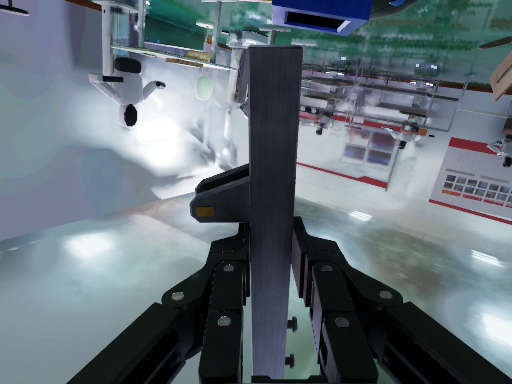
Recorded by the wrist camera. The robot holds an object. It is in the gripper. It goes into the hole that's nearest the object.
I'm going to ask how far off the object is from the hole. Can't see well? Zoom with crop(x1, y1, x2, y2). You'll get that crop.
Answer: crop(140, 0, 390, 250)
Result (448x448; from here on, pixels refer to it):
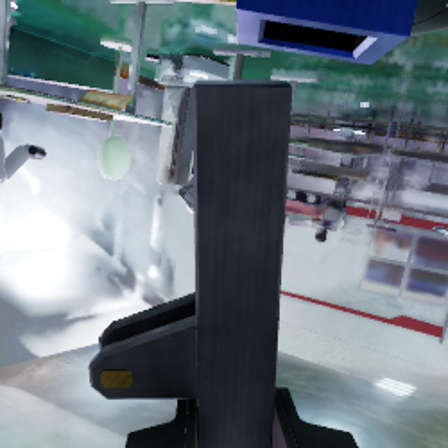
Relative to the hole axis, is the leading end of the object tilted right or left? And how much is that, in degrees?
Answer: left, 8°
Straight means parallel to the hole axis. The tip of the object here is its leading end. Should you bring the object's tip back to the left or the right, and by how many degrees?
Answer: The right, 8°
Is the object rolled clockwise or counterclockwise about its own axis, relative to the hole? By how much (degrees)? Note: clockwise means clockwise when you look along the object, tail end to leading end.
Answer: clockwise, 4°
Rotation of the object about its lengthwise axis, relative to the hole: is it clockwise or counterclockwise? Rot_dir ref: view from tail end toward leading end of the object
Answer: clockwise
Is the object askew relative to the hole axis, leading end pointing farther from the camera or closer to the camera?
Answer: closer
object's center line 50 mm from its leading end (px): (235, 299)
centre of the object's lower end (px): (239, 81)
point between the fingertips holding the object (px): (232, 416)
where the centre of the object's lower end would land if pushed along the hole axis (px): (248, 29)
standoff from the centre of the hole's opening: 9.9 mm
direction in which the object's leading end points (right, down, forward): [0.00, -0.89, -0.46]
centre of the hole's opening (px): (312, 40)
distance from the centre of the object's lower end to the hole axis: 13.5 mm
